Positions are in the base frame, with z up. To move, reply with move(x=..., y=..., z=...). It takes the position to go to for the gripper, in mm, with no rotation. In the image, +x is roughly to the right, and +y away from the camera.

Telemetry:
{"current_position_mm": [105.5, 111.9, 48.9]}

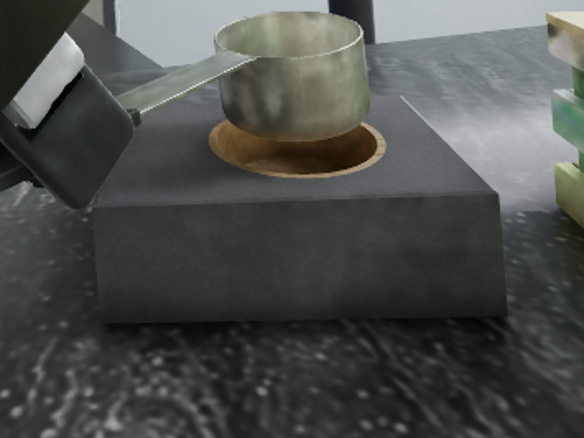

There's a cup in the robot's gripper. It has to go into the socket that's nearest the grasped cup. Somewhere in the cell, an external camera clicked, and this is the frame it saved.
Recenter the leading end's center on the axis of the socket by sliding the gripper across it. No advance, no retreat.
move(x=104.6, y=111.6, z=48.9)
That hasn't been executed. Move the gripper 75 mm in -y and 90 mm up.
move(x=105.5, y=36.9, z=138.9)
